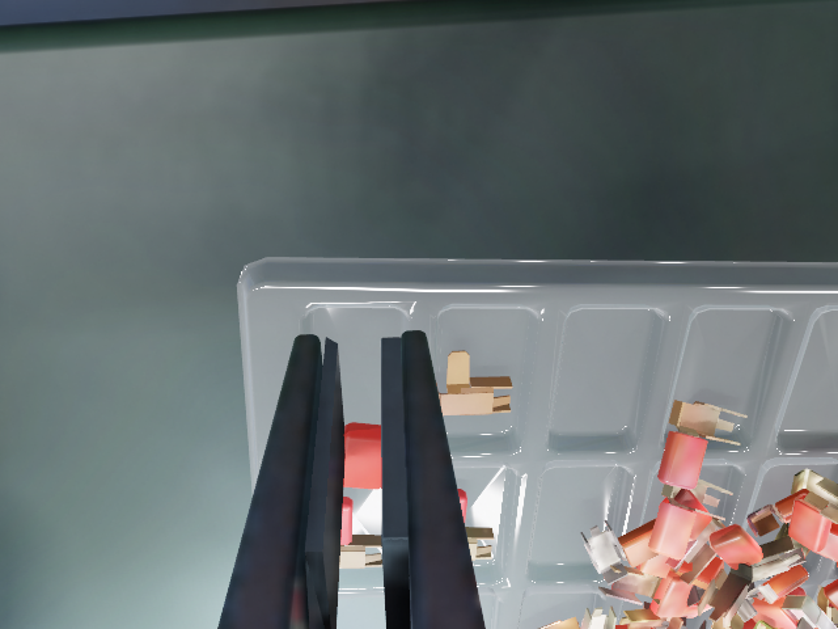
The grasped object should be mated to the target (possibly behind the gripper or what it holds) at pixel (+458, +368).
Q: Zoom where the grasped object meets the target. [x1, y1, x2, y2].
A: [220, 190, 550, 520]
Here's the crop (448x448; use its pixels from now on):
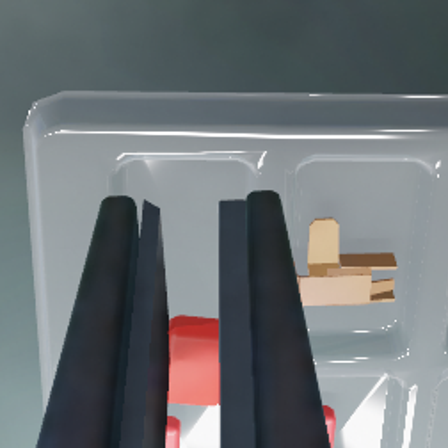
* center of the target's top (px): (324, 242)
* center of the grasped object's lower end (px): (196, 347)
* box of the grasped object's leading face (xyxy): [159, 309, 234, 384]
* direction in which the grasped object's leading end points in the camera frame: [-0.04, -0.53, 0.85]

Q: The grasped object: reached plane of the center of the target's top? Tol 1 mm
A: no
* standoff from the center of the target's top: 27.2 mm

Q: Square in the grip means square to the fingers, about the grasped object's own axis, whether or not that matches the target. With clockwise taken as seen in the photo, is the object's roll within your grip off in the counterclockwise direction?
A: No

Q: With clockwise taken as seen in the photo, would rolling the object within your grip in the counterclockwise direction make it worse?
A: No

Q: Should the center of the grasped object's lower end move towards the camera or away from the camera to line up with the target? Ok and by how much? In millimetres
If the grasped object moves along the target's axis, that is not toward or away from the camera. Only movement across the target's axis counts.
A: 5.2 mm away

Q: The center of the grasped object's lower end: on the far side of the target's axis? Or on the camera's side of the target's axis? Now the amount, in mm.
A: 5.2 mm to the camera's side

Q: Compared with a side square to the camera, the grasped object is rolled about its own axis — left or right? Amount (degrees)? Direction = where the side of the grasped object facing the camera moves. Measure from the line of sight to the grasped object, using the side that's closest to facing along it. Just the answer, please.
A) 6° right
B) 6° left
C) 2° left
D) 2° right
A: A

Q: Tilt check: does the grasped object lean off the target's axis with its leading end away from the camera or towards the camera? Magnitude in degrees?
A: 1° towards
